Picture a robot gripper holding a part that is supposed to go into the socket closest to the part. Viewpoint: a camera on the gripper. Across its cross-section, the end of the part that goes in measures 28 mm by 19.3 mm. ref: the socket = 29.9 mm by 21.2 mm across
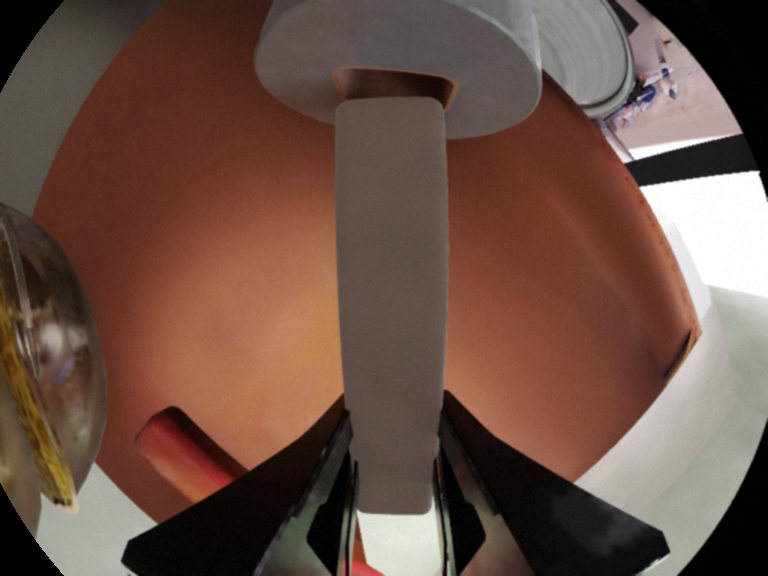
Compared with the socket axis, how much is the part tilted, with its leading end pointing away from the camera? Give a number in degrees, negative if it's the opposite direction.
-1

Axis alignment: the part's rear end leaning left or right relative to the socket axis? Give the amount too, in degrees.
8° right

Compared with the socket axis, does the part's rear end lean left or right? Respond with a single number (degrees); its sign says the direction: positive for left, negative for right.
-8

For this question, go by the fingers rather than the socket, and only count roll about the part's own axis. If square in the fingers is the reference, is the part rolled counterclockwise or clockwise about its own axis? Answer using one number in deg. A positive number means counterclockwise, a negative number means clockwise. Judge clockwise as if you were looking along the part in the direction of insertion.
3

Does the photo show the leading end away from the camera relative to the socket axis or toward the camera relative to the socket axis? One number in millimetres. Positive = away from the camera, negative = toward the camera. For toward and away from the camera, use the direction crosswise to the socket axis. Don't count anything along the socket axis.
2.0

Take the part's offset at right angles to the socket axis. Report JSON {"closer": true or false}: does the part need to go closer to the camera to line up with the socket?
{"closer": true}
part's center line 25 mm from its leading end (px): (392, 192)
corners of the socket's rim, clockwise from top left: (335, 67), (456, 79), (443, 113), (347, 103)
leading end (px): (389, 107)
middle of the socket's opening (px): (395, 90)
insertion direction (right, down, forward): [0.12, -0.98, -0.15]

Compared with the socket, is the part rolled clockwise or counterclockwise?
counterclockwise

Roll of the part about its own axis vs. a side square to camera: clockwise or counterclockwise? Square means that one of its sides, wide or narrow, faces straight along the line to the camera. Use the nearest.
counterclockwise
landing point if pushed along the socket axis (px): (391, 93)
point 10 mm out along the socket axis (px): (390, 121)
